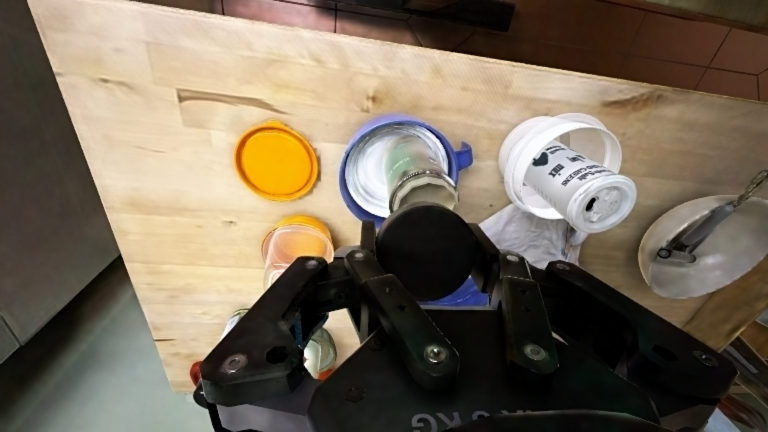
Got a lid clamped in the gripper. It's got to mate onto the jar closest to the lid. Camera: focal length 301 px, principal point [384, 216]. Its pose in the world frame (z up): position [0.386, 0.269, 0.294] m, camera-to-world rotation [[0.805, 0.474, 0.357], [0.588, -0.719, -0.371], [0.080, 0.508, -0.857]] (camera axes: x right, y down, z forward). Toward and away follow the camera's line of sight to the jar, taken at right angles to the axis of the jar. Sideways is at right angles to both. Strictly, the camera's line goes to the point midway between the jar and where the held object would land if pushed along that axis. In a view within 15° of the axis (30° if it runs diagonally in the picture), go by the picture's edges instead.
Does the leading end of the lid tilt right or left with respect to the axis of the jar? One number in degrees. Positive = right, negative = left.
-6
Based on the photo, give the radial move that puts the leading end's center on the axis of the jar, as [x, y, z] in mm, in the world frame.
[12.8, 3.9, 0.0]
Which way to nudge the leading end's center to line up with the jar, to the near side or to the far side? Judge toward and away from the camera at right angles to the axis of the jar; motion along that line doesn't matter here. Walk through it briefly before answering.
Leading end at [422, 247], jar at [427, 211]
Gap along the axis ≈ 46.1 mm
Pushed straight on, it lands at [408, 206]
Its miss has a component of 11.0 px to the near side
Scale that way ≈ 1.29 px/mm
Offset = 11.0 / 1.29 = 8.5 mm
Answer: far side
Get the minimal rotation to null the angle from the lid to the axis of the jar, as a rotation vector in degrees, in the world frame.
[15, 12, 0]
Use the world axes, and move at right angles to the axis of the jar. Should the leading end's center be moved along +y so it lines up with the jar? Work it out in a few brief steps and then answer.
Move right ≈ 10.3 mm, along [0.55, 0.84, 0.00]
Move to the far side ≈ 8.6 mm, along [0.84, -0.55, 0.00]
y: 10.3 × 0.84 + 8.6 × -0.55 = 3.9 mm
Answer: yes
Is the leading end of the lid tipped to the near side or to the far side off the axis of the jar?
far side
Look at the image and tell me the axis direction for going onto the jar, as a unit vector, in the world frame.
[0.00, 0.00, -1.00]
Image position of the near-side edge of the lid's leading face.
[404, 205]
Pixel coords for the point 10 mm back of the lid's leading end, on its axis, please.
[425, 253]
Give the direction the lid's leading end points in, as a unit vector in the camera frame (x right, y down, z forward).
[-0.06, -0.19, 0.98]
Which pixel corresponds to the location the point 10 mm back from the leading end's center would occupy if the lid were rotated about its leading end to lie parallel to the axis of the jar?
[425, 259]
